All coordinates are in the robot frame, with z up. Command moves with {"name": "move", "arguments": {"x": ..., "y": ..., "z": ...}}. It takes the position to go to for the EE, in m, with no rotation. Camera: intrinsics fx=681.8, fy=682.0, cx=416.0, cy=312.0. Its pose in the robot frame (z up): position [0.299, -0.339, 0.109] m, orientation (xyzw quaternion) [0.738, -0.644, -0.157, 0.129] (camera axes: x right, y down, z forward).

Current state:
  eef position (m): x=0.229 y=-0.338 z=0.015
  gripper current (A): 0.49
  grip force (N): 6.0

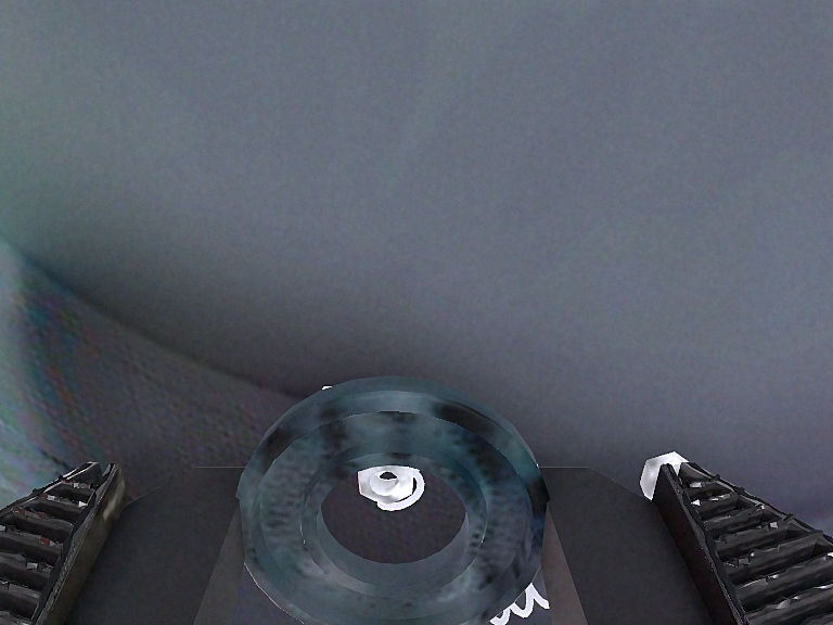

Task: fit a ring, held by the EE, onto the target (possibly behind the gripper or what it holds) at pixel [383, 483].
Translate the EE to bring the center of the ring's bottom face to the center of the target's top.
{"name": "move", "arguments": {"x": 0.227, "y": -0.336, "z": 0.007}}
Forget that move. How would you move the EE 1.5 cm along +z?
{"name": "move", "arguments": {"x": 0.229, "y": -0.338, "z": 0.030}}
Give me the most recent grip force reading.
6.0 N
